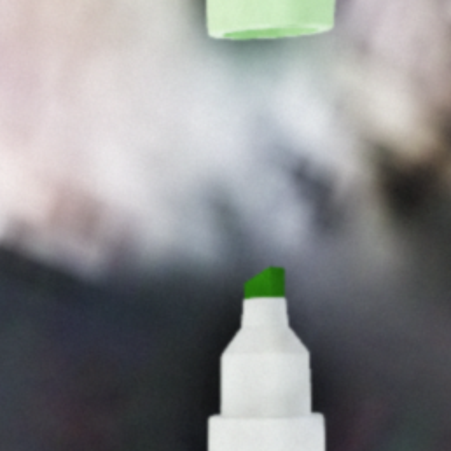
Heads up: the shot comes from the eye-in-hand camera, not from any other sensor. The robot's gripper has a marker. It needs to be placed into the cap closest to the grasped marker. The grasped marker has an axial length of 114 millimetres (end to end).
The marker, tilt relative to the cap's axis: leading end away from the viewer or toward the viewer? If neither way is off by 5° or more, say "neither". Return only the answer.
Away
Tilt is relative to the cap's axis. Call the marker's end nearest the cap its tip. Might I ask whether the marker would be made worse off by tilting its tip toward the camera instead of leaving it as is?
No
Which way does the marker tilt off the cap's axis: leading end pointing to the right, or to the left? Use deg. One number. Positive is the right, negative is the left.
-1
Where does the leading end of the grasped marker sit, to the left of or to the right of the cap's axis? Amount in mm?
Left, 0.1 mm
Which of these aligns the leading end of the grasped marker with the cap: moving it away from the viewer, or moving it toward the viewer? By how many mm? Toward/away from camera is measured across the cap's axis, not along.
Unclear from this view: somewhere between 0.0 mm and 11.0 mm away. I'd look again from closer, or from another side.
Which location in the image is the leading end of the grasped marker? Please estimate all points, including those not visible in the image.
(267,268)
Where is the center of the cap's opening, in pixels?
(270,32)
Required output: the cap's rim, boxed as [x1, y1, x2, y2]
[221, 27, 319, 37]
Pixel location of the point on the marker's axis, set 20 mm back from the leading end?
(269,405)
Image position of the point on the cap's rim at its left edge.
(221,35)
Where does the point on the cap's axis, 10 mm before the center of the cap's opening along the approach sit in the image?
(269,109)
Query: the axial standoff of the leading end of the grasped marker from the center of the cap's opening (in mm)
32.0 mm
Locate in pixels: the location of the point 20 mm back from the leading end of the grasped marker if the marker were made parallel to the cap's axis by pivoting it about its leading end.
(266,401)
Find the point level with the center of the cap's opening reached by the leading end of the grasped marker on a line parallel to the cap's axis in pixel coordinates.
(269,31)
